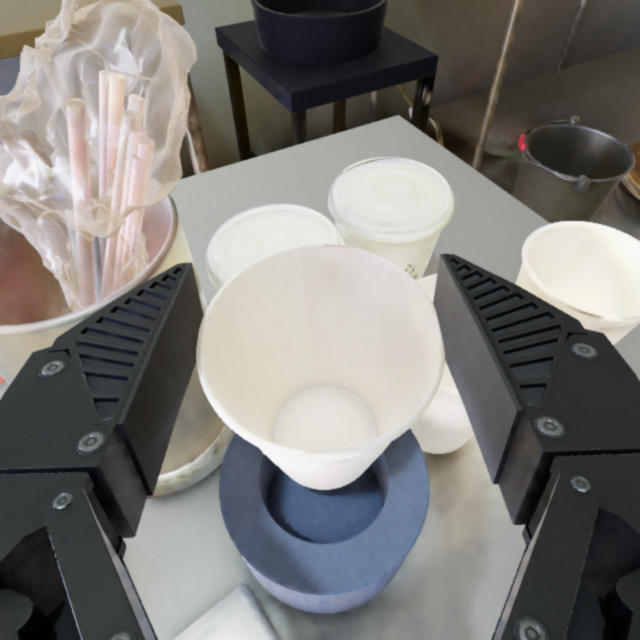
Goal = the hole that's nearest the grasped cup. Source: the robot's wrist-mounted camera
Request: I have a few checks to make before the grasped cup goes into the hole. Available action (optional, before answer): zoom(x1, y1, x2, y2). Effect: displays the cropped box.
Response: zoom(120, 250, 510, 640)
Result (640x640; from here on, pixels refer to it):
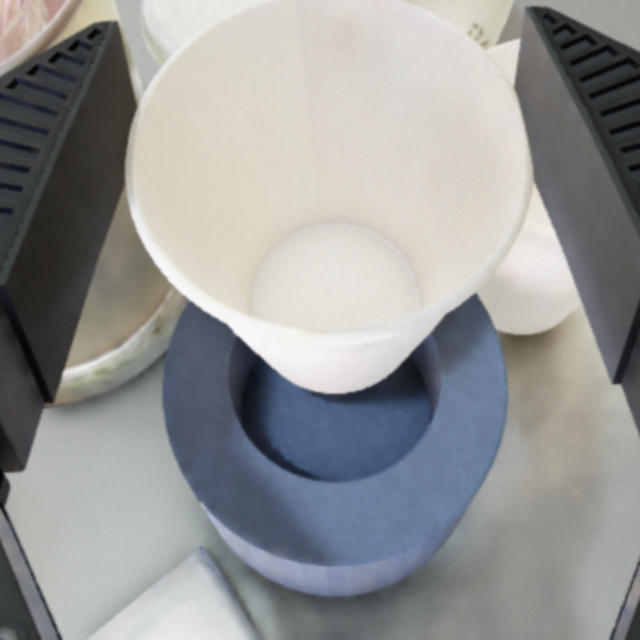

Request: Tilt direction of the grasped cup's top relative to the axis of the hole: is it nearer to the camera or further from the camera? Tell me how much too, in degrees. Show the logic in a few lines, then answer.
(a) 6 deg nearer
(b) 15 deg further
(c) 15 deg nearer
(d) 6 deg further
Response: Bottom at [335, 306]
50 mm back along its center line: [332, 240]
If it were straight, that would be at [334, 221]
The difference has a component of 18.6 px nearer to the camera
At about 3.43 px/mm, that's 18.6 / 3.43 = 5.4 mm
Its top leans asin(5.4 / 50) = 6° that way, so its bottom points further from the camera
Answer: a

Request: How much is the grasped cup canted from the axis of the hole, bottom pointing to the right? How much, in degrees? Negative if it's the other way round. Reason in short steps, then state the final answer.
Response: Bottom at [335, 306]
50 mm back along its center line: [332, 240]
If it were straight, that would be at [334, 221]
The difference has a component of 2.0 px to the left
At about 3.93 px/mm, that's 2.0 / 3.93 = 0.5 mm
Its top leans asin(0.5 / 50) = 1° that way, so its bottom points to the right
Answer: 1

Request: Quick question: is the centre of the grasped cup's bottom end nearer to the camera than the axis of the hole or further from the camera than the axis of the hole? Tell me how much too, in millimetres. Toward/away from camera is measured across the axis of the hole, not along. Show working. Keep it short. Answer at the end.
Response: Bottom at [335, 306], hole at [334, 366]
Gap along the axis ≈ 4.4 mm
Pushed straight in, it lands at [335, 312]
Its miss has a component of 54.7 px further from the camera
Scale that way ≈ 3.16 px/mm
Offset = 54.7 / 3.16 = 17.3 mm
Answer: Further, 17.3 mm

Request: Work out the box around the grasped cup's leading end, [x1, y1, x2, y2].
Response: [250, 228, 419, 393]

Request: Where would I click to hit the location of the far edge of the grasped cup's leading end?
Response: [334, 228]

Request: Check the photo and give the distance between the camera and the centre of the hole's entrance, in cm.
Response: 23.2 cm

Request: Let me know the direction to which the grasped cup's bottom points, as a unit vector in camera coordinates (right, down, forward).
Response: [0.02, 0.55, 0.84]
